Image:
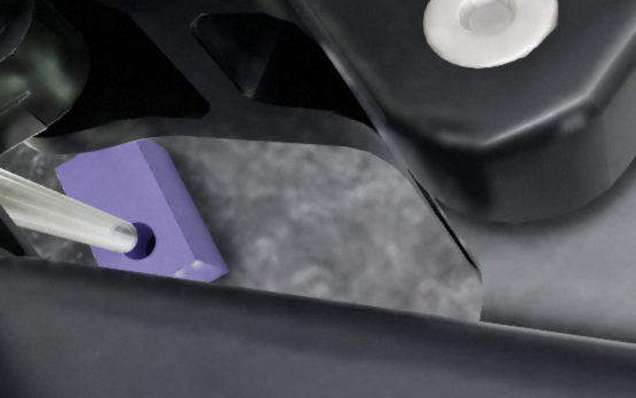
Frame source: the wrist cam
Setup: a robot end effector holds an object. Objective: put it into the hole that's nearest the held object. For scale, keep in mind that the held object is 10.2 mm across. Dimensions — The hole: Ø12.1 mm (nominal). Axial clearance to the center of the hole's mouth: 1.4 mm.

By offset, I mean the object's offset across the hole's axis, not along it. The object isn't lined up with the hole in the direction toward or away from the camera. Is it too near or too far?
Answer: Too far
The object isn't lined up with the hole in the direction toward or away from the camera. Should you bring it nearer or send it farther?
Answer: Nearer
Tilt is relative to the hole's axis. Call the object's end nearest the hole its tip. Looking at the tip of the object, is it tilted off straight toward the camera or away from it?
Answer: Away
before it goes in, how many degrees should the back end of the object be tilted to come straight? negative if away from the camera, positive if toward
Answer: -6°
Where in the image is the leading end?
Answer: (122, 236)
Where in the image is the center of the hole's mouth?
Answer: (137, 241)
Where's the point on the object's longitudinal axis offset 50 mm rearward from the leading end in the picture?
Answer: (77, 221)
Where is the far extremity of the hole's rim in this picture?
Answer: (120, 235)
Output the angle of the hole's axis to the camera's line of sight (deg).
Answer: 20°
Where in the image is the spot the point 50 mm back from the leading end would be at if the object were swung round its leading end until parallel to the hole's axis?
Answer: (59, 215)
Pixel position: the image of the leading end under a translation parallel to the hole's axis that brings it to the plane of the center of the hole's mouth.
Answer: (123, 237)
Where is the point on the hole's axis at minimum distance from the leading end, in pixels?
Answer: (136, 240)
